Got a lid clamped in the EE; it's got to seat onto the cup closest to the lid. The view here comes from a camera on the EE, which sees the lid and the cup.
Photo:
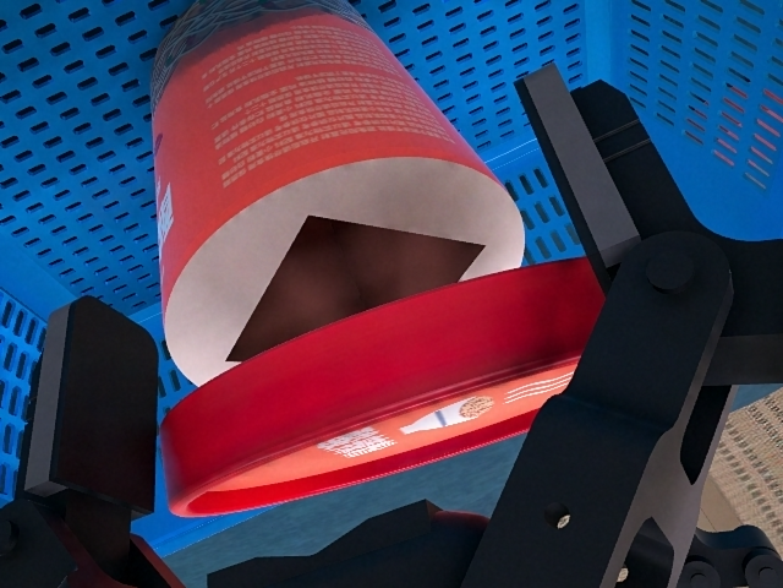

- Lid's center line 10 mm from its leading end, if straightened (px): (442, 404)
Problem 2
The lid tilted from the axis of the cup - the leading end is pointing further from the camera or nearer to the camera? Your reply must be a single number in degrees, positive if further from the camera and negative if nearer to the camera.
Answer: -18
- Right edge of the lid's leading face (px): (673, 290)
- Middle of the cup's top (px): (355, 303)
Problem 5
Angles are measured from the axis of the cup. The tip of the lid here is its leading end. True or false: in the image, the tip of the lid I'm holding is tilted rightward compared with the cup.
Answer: True
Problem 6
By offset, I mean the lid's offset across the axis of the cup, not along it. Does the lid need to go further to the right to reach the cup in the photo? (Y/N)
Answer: N
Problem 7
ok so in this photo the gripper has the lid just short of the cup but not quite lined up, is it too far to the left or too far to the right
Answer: too far to the right
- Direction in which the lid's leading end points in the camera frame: [-0.28, -0.91, 0.30]
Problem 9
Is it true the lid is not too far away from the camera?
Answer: Yes
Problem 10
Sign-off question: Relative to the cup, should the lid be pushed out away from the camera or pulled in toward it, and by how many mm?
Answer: Out away from the camera, 30.5 mm
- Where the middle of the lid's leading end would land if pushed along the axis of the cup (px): (363, 226)
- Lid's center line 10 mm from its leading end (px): (439, 410)
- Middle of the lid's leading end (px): (425, 367)
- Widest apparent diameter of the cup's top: 377 px
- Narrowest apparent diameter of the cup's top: 226 px
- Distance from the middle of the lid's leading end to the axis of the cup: 32.2 mm
